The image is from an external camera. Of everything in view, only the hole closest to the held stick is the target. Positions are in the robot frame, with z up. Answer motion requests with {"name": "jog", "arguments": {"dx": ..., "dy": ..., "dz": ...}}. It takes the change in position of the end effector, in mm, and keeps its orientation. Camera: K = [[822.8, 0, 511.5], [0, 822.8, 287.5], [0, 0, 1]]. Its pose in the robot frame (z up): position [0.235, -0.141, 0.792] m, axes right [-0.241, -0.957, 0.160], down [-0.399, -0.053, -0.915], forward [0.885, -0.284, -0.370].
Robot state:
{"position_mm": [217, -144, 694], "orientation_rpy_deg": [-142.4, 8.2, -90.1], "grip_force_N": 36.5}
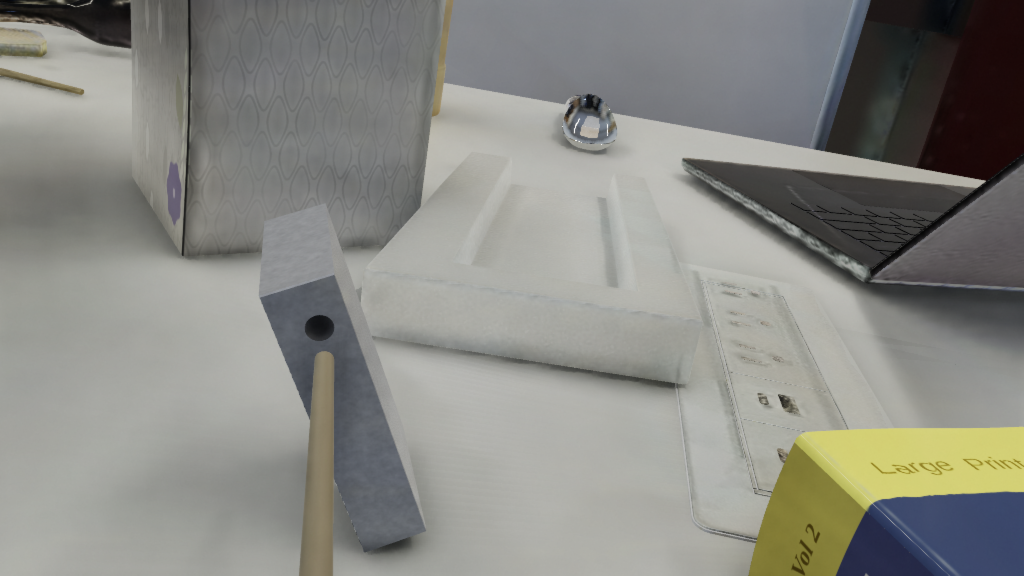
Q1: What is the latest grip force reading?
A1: 36.5 N

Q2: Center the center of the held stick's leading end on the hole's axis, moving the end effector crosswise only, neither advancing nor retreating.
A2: {"name": "jog", "arguments": {"dx": 0, "dy": 1, "dz": 1}}
